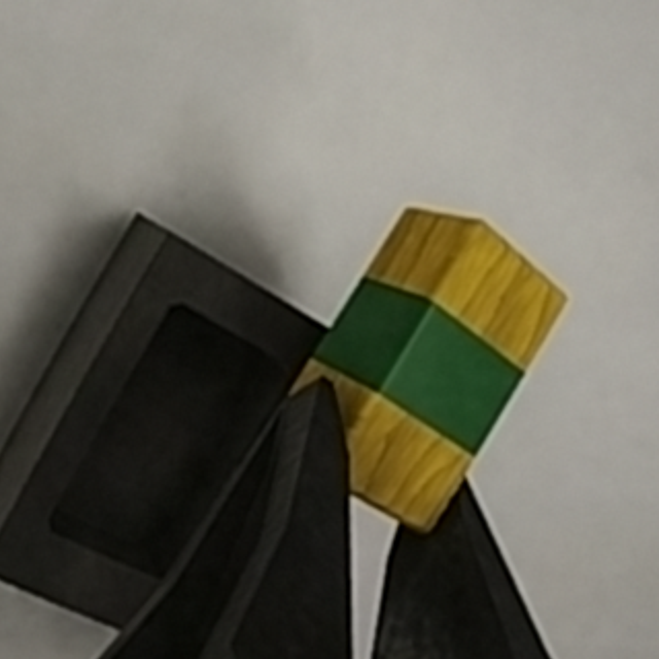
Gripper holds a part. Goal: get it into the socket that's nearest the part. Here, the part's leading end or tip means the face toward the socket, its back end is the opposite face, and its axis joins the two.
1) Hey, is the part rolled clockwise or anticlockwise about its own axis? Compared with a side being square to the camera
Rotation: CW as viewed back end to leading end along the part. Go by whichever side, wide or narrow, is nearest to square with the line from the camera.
clockwise
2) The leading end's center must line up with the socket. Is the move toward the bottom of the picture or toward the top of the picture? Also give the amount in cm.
down, 1.65 cm
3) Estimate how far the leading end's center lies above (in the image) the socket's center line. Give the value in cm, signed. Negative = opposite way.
+1.65
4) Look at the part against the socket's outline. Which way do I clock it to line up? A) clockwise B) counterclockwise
B
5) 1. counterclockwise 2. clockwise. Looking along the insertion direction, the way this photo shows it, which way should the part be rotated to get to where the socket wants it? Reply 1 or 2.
1
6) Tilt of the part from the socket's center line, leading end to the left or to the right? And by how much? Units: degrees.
left, 5°
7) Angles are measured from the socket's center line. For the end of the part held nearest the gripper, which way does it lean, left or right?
right
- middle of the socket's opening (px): (168, 448)
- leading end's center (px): (384, 351)
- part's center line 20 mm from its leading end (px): (449, 380)
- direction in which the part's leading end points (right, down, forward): [-0.50, -0.18, 0.85]
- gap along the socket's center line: 1.11 cm
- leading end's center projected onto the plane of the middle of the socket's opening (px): (358, 336)
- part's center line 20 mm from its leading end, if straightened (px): (438, 381)
